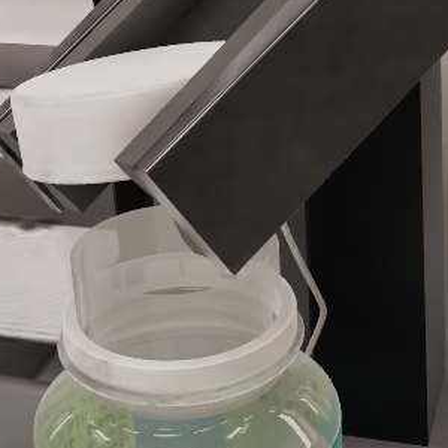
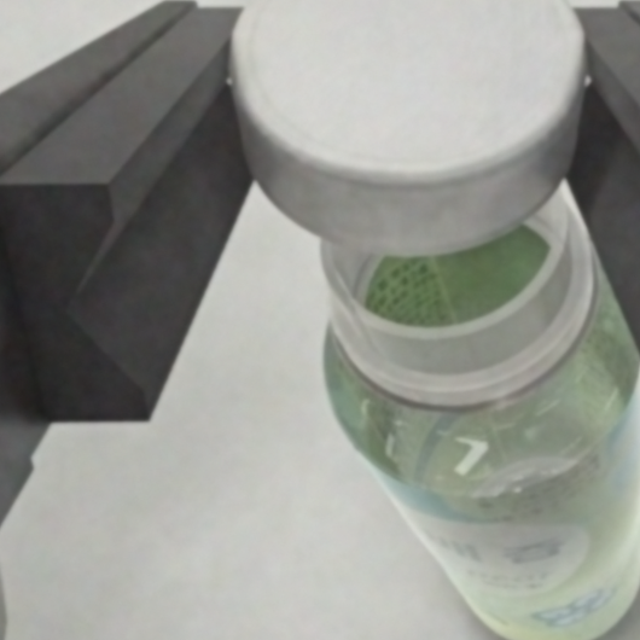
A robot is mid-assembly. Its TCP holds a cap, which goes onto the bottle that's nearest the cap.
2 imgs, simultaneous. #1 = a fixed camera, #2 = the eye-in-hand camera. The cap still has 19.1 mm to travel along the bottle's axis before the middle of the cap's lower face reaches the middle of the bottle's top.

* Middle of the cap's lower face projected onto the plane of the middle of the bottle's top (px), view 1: (159,253)
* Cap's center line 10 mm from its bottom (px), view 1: (139,84)
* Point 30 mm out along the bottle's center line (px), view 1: (161,76)
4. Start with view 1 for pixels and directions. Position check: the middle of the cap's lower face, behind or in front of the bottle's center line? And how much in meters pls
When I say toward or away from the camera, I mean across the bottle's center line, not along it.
0.0015 m in front
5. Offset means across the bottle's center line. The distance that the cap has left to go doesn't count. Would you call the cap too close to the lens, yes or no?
Yes
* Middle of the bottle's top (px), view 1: (174,248)
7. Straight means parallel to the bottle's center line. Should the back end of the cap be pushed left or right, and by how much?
Right, 6°
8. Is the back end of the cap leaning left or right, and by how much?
Left, 6°
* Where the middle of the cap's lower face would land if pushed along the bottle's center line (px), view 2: (439,209)
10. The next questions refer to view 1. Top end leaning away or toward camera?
away
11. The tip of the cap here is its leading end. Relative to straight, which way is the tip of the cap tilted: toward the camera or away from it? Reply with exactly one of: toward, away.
toward
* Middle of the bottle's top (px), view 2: (440,226)
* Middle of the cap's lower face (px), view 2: (410,119)
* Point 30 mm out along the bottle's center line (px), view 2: (390,74)
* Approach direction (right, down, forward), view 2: [0.19, 0.53, 0.83]
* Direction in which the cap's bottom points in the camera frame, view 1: [0.16, 0.95, 0.27]
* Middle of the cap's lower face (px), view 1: (150,146)
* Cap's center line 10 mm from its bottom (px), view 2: (409,58)
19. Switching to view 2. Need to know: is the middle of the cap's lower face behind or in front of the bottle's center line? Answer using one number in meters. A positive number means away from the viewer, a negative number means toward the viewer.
0.0029
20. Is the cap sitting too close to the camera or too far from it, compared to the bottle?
Too far
